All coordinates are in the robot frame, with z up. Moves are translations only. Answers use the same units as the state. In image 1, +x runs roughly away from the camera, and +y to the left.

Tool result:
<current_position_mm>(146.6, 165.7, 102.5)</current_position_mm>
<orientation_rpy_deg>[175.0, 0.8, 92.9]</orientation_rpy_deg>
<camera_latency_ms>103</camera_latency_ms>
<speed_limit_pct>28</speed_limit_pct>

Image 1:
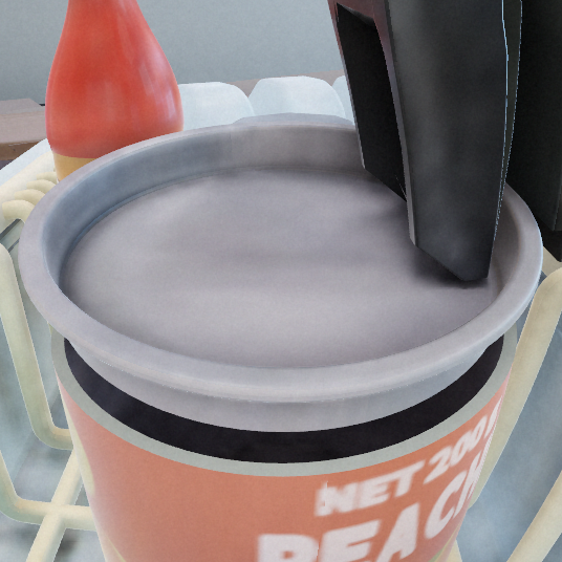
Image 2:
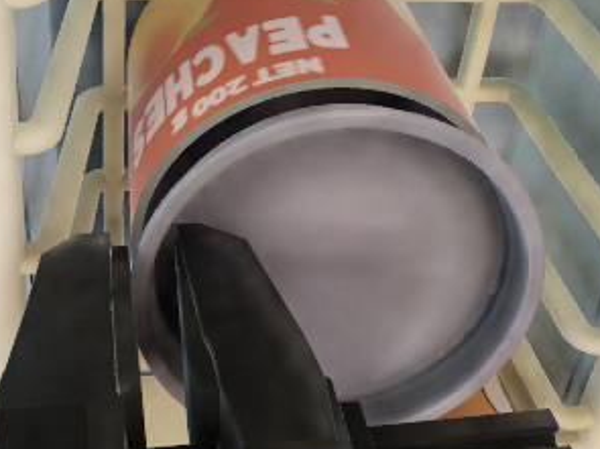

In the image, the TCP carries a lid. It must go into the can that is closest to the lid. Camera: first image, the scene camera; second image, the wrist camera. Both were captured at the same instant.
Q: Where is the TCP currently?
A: (146.6, 165.7, 102.5)

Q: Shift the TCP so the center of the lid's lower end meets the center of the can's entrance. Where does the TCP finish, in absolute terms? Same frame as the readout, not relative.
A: (146.6, 165.2, 95.6)

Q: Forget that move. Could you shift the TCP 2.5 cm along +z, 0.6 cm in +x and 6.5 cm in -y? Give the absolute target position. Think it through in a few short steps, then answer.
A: Now at (146.6, 165.7, 102.5)
Move by (6.0, -65.0, 25.0)
x: 146.6 + 6.0 = 152.6
y: 165.7 - 65.0 = 100.7
z: 102.5 + 25.0 = 127.5
Answer: (152.6, 100.7, 127.5)

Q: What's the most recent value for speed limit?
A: 28%
